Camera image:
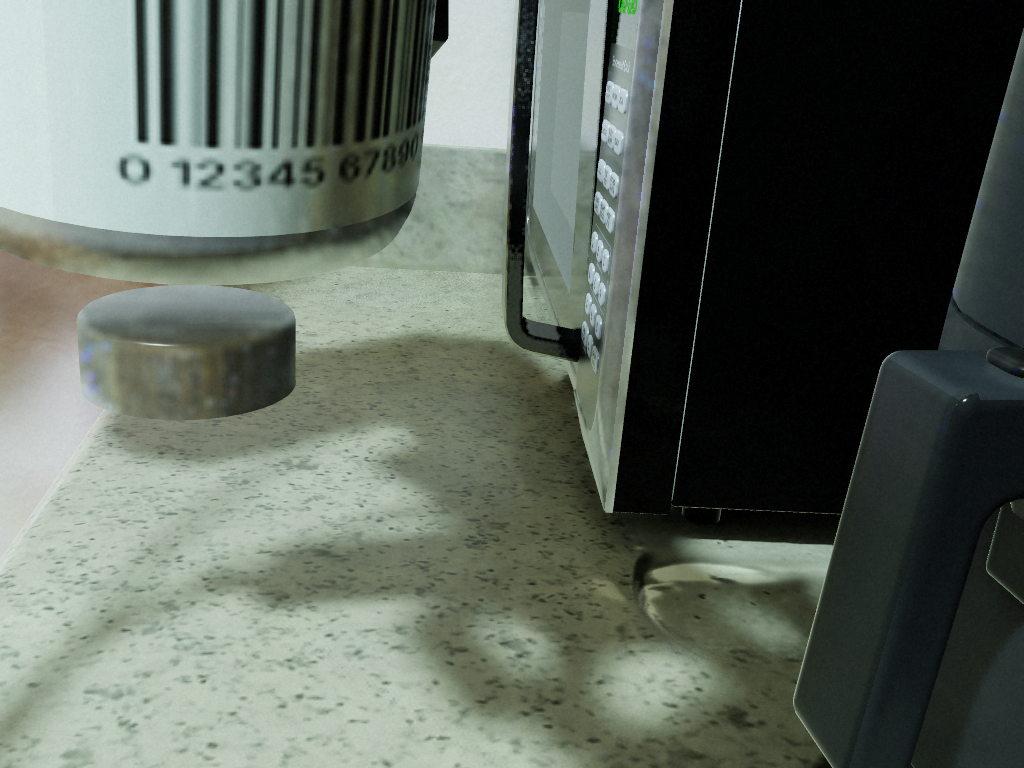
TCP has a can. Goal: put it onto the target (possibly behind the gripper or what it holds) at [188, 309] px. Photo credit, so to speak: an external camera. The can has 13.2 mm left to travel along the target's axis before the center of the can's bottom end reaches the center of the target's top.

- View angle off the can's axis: 72 degrees

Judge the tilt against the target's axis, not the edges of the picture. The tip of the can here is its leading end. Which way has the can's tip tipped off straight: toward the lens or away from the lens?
Away from the lens, by 7°.

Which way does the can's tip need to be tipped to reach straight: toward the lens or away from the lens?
Toward the lens, by 7°.
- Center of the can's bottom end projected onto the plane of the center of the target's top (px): [191, 316]
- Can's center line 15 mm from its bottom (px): [189, 78]
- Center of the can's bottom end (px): [188, 208]

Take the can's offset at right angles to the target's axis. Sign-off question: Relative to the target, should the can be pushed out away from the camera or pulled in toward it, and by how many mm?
Out away from the camera, 3 mm

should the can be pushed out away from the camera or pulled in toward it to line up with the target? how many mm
pushed out away from the camera, 3 mm
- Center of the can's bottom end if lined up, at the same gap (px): [186, 203]
